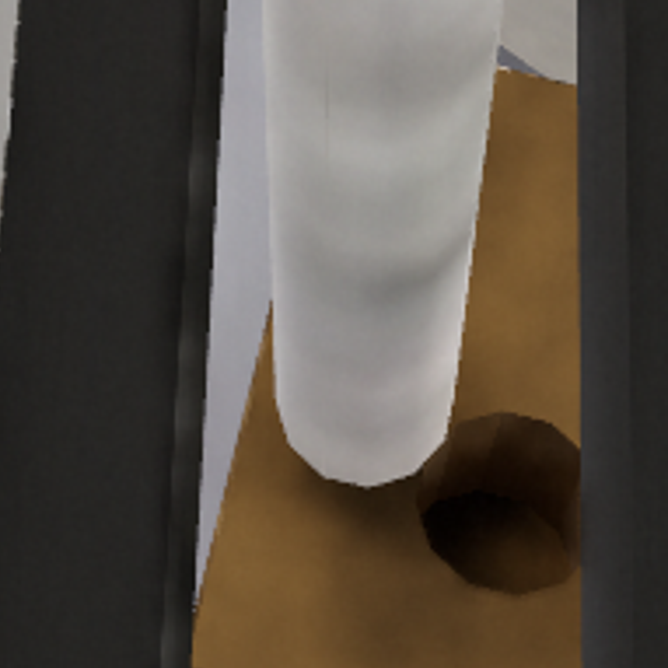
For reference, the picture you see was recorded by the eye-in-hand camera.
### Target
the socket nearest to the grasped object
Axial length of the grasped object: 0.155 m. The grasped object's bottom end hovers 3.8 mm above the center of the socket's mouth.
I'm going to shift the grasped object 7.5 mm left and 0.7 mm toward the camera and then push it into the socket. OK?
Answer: Not yet. That move goes the wrong way. Swing the grasped object's top 2° right and 9° away from the camera, pivoting on its bottom. Shift the grasped object 7.5 mm right and 0.7 mm toward the camera. Then guide it straight in.

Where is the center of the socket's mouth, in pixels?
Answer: (510, 502)

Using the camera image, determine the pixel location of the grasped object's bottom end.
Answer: (364, 405)

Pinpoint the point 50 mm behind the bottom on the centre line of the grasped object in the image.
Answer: (382, 26)

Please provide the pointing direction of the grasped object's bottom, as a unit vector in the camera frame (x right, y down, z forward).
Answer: [0.02, 0.48, 0.87]

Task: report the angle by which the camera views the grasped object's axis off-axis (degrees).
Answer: 14°

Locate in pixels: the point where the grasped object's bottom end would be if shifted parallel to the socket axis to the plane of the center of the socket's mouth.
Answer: (356, 437)

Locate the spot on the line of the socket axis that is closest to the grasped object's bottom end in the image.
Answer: (520, 471)
